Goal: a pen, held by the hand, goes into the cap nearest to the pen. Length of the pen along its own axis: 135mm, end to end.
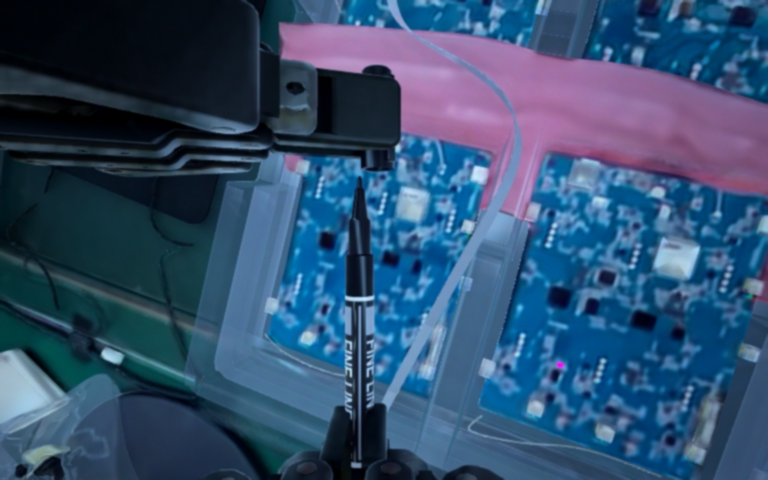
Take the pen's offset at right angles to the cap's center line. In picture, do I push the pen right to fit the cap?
Yes

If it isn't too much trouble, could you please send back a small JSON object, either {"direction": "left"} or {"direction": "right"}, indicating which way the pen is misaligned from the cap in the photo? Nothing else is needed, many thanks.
{"direction": "left"}
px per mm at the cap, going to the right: 3.1
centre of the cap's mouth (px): (377, 168)
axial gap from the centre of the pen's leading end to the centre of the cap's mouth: 1.7 mm
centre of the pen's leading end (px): (359, 176)
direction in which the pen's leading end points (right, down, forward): [0.00, -1.00, -0.04]
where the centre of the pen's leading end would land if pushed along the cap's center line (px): (359, 170)

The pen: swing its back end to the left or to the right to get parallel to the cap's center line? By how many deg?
0 degrees
